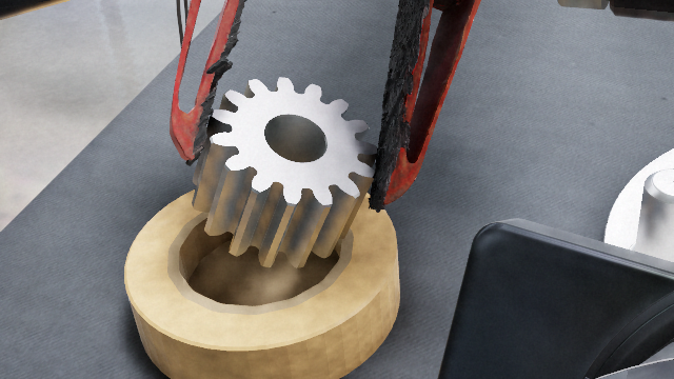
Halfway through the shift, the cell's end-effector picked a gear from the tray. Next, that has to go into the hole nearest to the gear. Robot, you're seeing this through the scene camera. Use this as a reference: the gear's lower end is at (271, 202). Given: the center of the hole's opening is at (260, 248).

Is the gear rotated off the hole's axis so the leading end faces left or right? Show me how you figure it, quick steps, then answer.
Leading end at (271, 202)
20 mm back along its center line: (290, 152)
If it were straight, that would be at (261, 139)
The difference has a component of 26.6 px right
At about 4.06 px/mm, that's 26.6 / 4.06 = 6.6 mm
Its top leans asin(6.6 / 20) = 19° that way, so its leading end points left
So: Left
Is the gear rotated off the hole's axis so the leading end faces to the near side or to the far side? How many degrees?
Far side, 16 degrees
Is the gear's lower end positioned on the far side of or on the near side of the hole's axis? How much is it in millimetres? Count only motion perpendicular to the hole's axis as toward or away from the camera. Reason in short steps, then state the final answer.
Leading end at (271, 202), hole at (260, 248)
Gap along the axis ≈ 11.7 mm
Pushed straight in, it lands at (276, 236)
Its miss has a component of 8.4 px to the far side
Scale that way ≈ 2.38 px/mm
Offset = 8.4 / 2.38 = 3.5 mm
So: Far side, 3.5 mm
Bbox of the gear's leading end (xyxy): [191, 142, 347, 268]
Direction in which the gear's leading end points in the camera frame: [-0.29, 0.63, 0.72]
